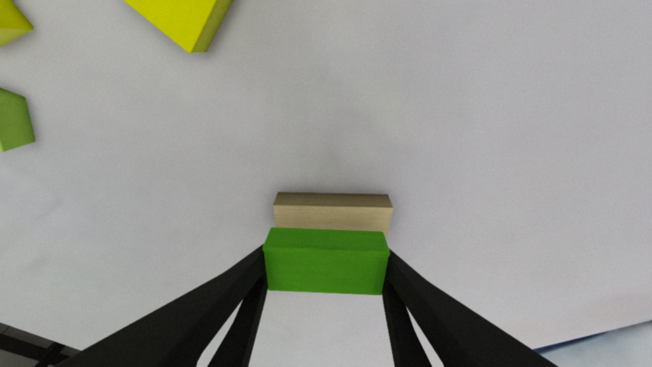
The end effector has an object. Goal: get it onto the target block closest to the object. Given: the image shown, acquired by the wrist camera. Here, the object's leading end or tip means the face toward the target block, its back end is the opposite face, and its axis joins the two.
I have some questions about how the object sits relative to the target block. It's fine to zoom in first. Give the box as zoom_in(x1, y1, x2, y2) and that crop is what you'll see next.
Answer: zoom_in(200, 120, 440, 360)
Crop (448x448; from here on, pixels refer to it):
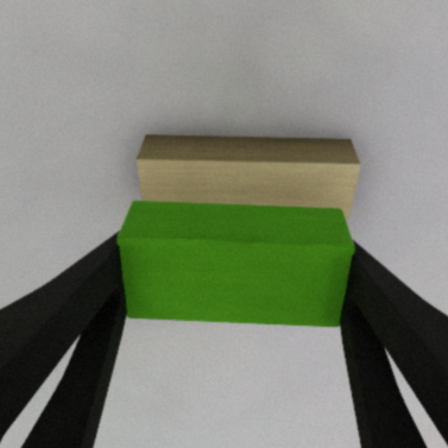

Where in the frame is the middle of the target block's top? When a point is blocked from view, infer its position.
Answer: [247, 190]

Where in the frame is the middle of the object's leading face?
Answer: [235, 243]

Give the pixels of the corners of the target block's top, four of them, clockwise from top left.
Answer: [135, 158], [362, 163], [349, 219], [142, 215]

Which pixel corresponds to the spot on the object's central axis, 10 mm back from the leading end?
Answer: [234, 270]

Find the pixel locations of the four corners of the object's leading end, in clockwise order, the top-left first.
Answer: [131, 199], [343, 207], [330, 284], [139, 276]

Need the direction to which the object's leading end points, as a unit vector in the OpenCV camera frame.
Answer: [0.03, -0.43, 0.90]

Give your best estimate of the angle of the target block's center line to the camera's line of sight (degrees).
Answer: 41°

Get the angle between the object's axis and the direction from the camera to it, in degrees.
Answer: 42°

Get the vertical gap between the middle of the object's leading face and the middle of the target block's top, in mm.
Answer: 25.8 mm

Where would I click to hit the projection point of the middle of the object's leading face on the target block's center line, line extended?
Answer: [248, 251]

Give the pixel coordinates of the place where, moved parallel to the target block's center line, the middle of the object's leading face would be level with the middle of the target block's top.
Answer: [236, 183]

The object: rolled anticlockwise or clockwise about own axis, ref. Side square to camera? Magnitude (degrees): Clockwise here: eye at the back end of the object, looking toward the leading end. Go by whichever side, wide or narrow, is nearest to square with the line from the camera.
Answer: 0°

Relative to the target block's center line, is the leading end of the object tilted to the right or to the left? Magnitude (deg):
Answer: right, 1°

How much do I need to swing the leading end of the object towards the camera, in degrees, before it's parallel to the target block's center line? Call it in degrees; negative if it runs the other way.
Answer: 6

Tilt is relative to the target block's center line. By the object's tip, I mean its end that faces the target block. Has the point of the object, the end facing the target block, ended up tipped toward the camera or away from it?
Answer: Away from it

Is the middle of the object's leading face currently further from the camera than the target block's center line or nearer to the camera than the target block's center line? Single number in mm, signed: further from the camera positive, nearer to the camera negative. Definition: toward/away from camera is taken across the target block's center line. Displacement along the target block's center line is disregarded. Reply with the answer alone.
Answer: -3.2

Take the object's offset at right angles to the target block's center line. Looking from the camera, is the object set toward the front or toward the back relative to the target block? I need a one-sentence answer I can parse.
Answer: It is set toward the front.
